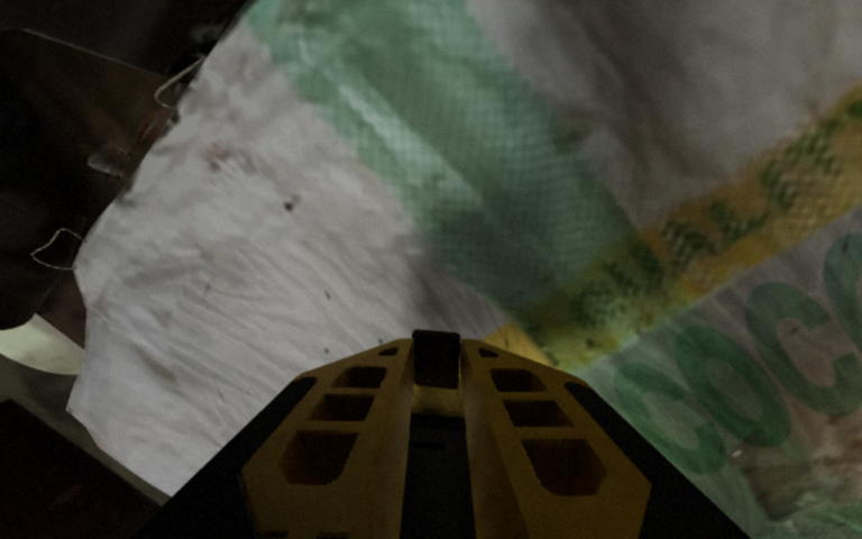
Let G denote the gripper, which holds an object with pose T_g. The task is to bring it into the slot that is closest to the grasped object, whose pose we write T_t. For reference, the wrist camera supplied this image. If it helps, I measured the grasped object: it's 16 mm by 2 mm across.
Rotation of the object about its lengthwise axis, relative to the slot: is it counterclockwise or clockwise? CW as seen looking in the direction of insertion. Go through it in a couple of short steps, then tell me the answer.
Across its leading end, its midline runs from (414, 383) to (458, 388)
Matched to the slot, that would run from (414, 384) to (458, 386)
So it's rolled about 4° clockwise
=> Clockwise
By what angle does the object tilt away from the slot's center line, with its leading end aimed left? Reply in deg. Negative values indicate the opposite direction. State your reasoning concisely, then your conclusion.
Leading end at (436, 385)
20 mm back along its center line: (436, 342)
If it were straight, that would be at (436, 346)
The difference has a component of 0.2 px left
At about 3.02 px/mm, that's 0.2 / 3.02 = 0.1 mm
Its back end leans asin(0.1 / 20) = 0° that way
=> 0
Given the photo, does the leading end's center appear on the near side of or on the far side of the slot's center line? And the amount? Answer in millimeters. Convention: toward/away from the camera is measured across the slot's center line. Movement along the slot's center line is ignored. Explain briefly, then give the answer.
Leading end at (436, 385), slot at (425, 445)
Gap along the axis ≈ 31.6 mm
Pushed straight in, it lands at (435, 434)
Its miss has a component of 11.1 px to the far side
Scale that way ≈ 2.51 px/mm
Offset = 11.1 / 2.51 = 4.4 mm
=> Far side, 4.4 mm
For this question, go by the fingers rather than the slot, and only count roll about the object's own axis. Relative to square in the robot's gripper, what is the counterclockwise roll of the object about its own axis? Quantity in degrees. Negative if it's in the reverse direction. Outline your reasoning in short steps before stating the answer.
Across its leading end, its midline runs from (414, 383) to (458, 388)
Square in the fingers, that would run from (414, 385) to (458, 385)
So it's rolled about 7° clockwise
=> -7
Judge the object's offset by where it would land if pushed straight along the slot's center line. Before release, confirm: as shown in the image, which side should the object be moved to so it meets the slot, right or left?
Left
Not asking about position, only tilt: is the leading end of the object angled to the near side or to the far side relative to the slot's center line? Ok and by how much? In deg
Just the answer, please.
Near side, 5°
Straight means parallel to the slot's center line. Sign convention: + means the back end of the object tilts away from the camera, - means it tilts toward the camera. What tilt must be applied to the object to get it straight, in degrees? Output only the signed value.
-5
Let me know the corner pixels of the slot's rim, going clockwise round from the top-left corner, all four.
(405, 440), (446, 443), (446, 451), (404, 447)
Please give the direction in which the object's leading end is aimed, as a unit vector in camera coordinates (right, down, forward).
[0.01, 0.91, 0.42]
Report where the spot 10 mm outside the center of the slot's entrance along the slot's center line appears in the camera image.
(424, 431)
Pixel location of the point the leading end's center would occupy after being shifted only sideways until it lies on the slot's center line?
(423, 397)
